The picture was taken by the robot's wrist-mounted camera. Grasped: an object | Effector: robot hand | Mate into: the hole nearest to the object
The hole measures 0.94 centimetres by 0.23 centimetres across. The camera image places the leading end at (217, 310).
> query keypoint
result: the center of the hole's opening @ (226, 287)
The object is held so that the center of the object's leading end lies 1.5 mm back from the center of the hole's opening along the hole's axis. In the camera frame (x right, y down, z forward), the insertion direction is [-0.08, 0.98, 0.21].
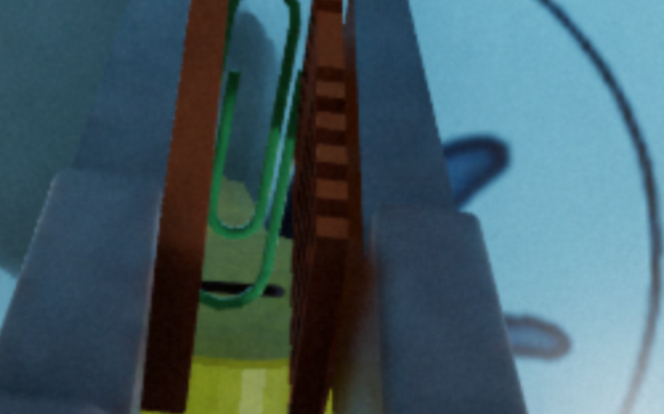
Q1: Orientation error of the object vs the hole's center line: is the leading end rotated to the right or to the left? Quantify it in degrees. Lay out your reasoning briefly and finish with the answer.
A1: Leading end at (217, 310)
20 mm back along its center line: (257, 87)
If it were straight, that would be at (236, 88)
The difference has a component of 21.0 px to the right
At about 11.92 px/mm, that's 21.0 / 11.92 = 1.8 mm
Its tail end leans asin(1.8 / 20) = 5° that way, so its leading end points to the left
Answer: 5 deg left
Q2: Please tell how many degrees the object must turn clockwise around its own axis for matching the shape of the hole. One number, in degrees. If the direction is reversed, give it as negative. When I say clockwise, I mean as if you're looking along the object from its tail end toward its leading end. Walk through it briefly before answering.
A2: Across its leading end, its midline runs from (182, 304) to (251, 315)
Matched to the hole, that would run from (182, 305) to (251, 315)
So it's rolled about 2° clockwise
Answer: -2
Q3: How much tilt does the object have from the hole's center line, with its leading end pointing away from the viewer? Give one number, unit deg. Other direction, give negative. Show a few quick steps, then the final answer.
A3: If it were straight, the object would be seen about 66° from end-on
It's seen about 69° from end-on
Its tail end leans 69 - 66 = 3° away from the viewer, so its leading end points toward the viewer
Answer: -3
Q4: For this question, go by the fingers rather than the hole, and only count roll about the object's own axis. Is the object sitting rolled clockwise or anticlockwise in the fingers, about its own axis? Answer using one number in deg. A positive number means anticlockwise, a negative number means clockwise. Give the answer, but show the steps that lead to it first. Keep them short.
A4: Across its leading end, its midline runs from (182, 304) to (251, 315)
Square in the fingers, that would run from (182, 304) to (251, 316)
So it's rolled about 2° anticlockwise
Answer: +2
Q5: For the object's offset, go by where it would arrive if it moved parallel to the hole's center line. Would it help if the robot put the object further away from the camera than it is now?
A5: Yes
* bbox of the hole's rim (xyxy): [175, 280, 277, 295]
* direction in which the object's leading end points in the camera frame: [-0.17, 0.97, 0.15]
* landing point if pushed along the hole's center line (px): (215, 326)
